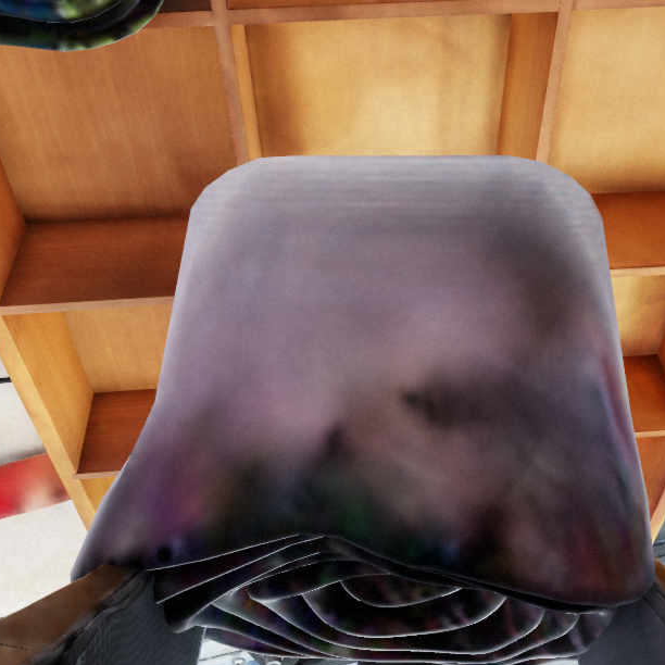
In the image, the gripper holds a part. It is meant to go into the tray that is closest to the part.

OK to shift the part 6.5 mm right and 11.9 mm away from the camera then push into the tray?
Not yet. Swing the part's tail end 9° right and 14° toward the camera, pivoting on its leading end. Then make that move, and slide it straight in.
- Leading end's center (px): [391, 297]
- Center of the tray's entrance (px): [394, 168]
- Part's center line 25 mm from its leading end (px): [389, 401]
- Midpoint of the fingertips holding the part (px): [393, 515]
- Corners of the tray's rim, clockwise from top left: [228, 24], [560, 8], [518, 275], [267, 291]
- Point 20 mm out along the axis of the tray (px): [402, 207]
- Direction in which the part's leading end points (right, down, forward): [0.03, -0.89, 0.46]
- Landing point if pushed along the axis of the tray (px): [364, 134]
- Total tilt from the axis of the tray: 16°
